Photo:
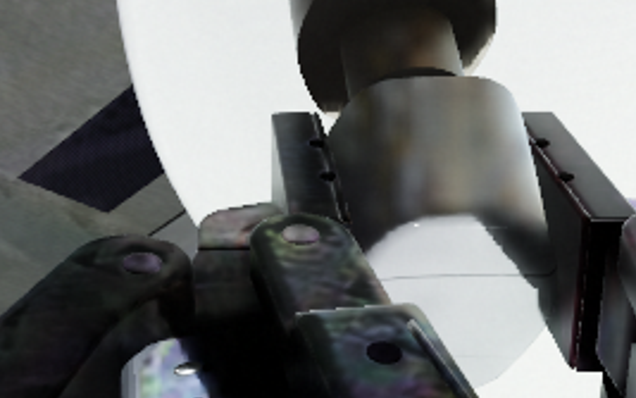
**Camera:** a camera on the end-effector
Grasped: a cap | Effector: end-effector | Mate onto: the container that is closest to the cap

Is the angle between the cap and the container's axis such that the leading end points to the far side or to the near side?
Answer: far side
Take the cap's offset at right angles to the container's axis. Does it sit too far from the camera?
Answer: Yes.
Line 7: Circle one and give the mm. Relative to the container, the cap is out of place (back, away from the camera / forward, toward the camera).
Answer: Back, away from the camera, 2.0 mm
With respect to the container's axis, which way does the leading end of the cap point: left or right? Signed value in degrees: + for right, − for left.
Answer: 1
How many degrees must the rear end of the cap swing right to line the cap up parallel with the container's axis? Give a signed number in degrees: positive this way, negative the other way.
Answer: 1
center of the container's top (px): (411, 103)
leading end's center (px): (417, 179)
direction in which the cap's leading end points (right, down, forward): [0.00, -0.71, 0.70]
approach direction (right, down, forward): [-0.04, -0.77, 0.64]
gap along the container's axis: 12.0 mm
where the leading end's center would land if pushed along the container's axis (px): (402, 112)
